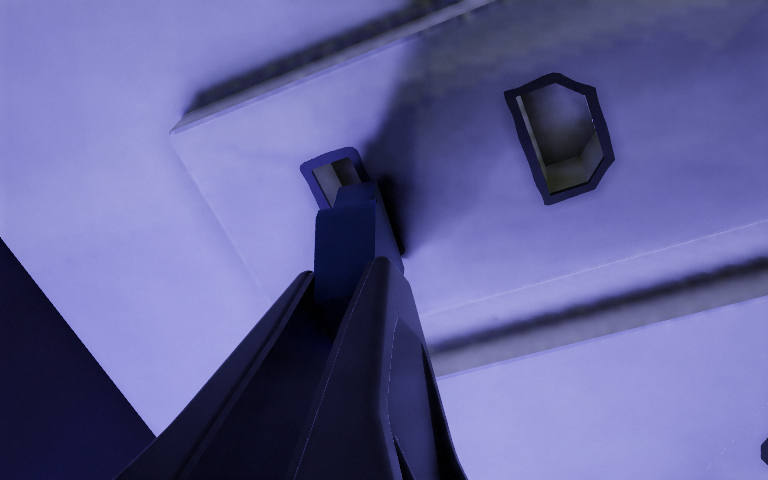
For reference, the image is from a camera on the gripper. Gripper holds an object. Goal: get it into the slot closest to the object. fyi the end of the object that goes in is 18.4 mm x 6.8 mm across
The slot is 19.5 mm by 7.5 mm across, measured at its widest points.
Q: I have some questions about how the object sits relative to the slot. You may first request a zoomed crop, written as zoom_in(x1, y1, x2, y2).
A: zoom_in(270, 140, 460, 330)
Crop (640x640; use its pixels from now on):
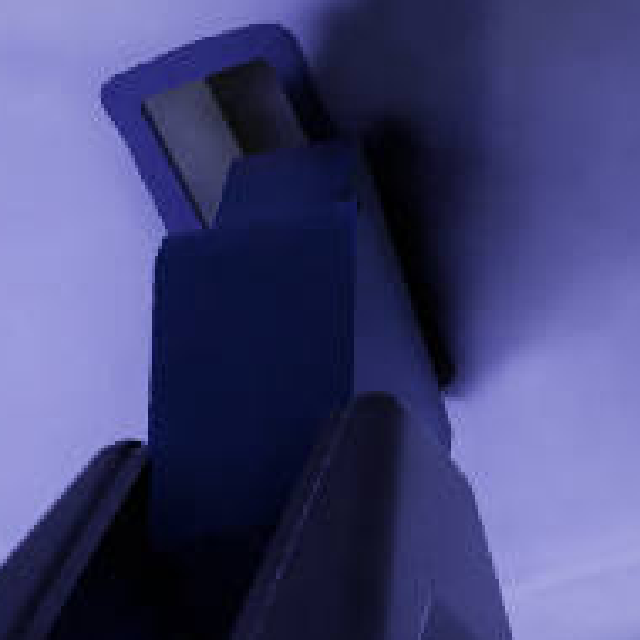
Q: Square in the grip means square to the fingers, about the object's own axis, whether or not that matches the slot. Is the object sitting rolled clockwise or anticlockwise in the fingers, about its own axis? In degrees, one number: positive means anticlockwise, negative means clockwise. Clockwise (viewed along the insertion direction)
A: -1
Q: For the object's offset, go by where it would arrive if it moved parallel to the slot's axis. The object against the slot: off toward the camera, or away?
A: away
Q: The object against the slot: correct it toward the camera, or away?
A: toward the camera
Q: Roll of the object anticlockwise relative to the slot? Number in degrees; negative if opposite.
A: -8
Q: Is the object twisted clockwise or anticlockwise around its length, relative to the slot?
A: clockwise
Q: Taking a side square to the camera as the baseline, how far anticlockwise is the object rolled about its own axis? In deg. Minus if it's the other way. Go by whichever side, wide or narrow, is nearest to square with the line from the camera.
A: +27
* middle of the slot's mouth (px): (280, 236)
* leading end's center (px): (345, 301)
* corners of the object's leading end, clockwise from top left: (230, 159), (358, 133), (454, 434), (333, 455)
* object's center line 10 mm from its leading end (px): (321, 411)
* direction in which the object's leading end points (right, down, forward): [0.10, -0.54, 0.84]
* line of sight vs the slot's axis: 30°
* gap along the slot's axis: 2 mm
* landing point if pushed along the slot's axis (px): (350, 279)
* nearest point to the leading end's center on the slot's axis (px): (273, 258)
